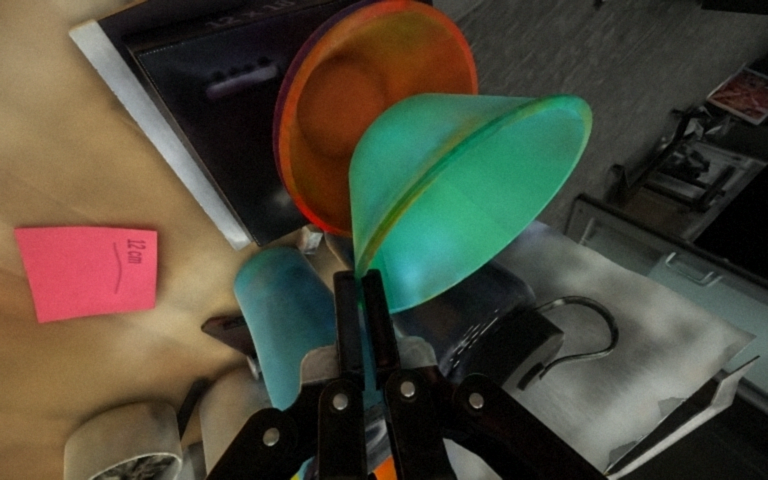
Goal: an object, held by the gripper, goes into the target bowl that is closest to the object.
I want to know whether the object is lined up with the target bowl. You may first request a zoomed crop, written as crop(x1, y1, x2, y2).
crop(160, 0, 580, 420)
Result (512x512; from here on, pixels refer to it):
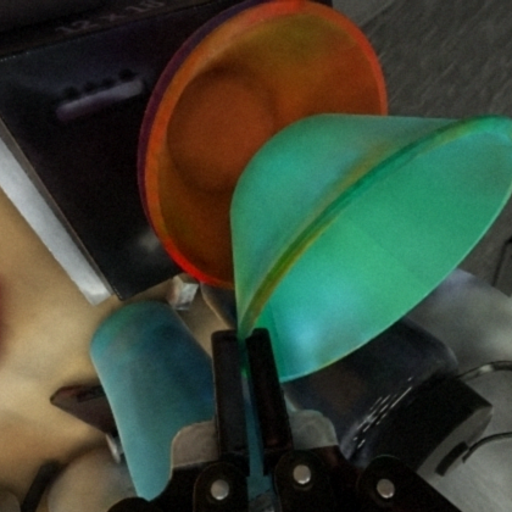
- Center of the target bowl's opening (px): (284, 171)
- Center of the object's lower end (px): (295, 184)
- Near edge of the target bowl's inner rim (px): (176, 102)
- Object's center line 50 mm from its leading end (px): (372, 267)
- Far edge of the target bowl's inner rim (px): (352, 213)
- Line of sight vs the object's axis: 53.9°
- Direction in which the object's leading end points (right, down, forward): [-0.54, -0.71, 0.45]
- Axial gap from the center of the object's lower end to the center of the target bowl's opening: 10.1 mm
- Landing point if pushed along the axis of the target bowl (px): (281, 176)

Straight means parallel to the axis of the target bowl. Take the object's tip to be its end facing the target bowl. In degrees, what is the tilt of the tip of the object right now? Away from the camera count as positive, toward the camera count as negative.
-9.4°

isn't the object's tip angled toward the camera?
yes

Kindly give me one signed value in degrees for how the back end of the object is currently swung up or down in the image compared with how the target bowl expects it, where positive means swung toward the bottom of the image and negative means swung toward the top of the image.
+11.6°
